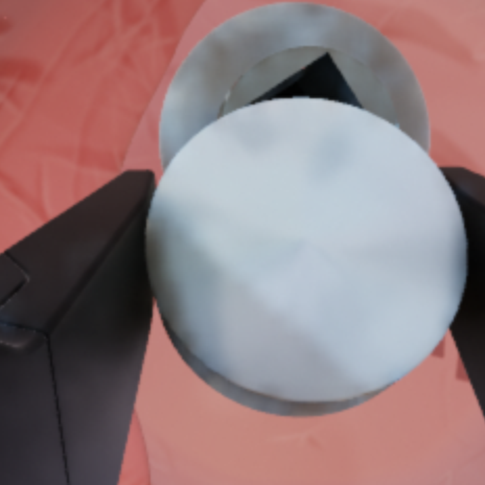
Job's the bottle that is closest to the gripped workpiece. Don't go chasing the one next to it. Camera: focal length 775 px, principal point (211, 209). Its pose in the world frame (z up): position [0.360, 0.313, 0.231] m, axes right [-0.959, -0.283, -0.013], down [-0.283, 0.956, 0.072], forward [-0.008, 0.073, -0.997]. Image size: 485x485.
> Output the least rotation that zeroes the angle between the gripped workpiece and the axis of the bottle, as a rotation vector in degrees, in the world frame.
[-24, -7, 0]
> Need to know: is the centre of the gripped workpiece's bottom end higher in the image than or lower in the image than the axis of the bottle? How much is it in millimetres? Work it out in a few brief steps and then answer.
Leading end at (295, 271), bottle at (308, 136)
Gap along the axis ≈ 27.9 mm
Pushed straight on, it lands at (279, 247)
Its miss has a component of 110.8 px toward the bottom of the picture
Scale that way ≈ 5.73 px/mm
Offset = 110.8 / 5.73 = 19.3 mm
Final answer: 19.3 mm lower
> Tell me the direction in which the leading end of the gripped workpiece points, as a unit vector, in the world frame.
[-0.12, 0.41, -0.90]
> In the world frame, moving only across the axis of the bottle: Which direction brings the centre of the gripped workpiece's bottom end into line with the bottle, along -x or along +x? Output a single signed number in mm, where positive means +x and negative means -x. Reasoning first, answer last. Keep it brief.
Move right ≈ 4.9 mm, along [-0.96, -0.28, 0.00]
Move toward the bottom of the picture ≈ -19.3 mm, along [-0.28, 0.96, 0.00]
x: 4.9 × -0.96 + -19.3 × -0.28 = 0.7 mm
Final answer: +0.7
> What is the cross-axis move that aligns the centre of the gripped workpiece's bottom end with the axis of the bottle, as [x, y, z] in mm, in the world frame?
[0.8, -19.9, 0.0]
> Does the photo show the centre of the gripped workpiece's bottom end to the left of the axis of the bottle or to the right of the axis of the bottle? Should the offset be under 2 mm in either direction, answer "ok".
Left
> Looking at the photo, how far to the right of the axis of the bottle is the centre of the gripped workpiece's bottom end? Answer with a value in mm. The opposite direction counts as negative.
-4.9
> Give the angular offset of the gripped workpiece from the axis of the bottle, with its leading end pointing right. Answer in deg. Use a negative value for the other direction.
0
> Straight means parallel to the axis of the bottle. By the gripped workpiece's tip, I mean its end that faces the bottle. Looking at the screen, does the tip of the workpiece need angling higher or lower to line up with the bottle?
Higher
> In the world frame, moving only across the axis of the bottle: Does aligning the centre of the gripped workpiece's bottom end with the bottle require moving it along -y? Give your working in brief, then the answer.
Move right ≈ 4.9 mm, along [-0.96, -0.28, 0.00]
Move toward the bottom of the picture ≈ -19.3 mm, along [-0.28, 0.96, 0.00]
y: 4.9 × -0.28 + -19.3 × 0.96 = -19.9 mm
Final answer: Yes
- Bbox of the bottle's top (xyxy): [219, 46, 398, 225]
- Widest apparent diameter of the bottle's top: 181 px
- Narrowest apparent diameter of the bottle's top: 177 px
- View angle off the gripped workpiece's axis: 17 degrees
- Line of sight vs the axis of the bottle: 7 degrees
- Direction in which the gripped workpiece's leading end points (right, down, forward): [0.01, 0.36, 0.93]
